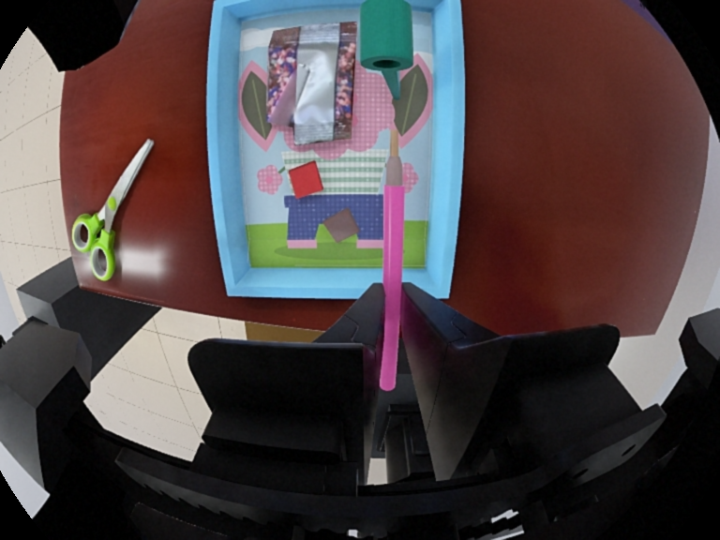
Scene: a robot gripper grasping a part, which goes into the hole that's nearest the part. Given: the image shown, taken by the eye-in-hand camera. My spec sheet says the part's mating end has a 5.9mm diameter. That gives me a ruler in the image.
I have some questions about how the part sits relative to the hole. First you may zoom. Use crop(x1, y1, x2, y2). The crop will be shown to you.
crop(300, 0, 500, 200)
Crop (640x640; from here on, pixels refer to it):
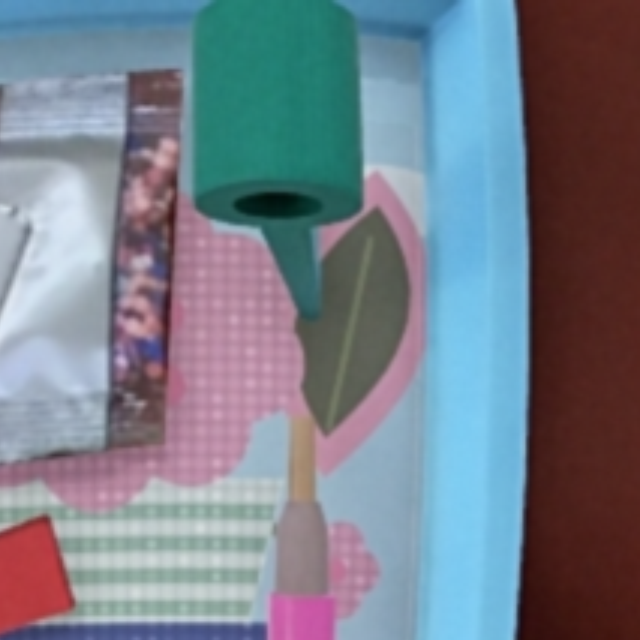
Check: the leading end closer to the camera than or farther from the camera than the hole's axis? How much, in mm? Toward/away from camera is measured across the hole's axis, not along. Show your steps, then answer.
Leading end at [301, 417], hole at [278, 205]
Gap along the axis ≈ 22.9 mm
Pushed straight in, it lands at [301, 213]
Its miss has a component of 7.1 px farther from the camera
Scale that way ≈ 2.81 px/mm
Offset = 7.1 / 2.81 = 2.5 mm
Answer: Farther, 2.5 mm
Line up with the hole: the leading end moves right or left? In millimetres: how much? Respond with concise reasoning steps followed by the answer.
Leading end at [301, 417], hole at [278, 205]
Gap along the axis ≈ 22.9 mm
Pushed straight in, it lands at [301, 213]
Its miss has a component of 22.7 px right
Scale that way ≈ 9.79 px/mm
Offset = 22.7 / 9.79 = 2.3 mm
Answer: Left, 2.3 mm
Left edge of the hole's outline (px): [232, 206]
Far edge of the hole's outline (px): [279, 218]
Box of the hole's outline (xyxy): [232, 192, 324, 218]
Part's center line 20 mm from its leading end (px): [302, 603]
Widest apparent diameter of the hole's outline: 92 px
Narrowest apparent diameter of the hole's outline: 27 px
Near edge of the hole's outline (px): [277, 192]
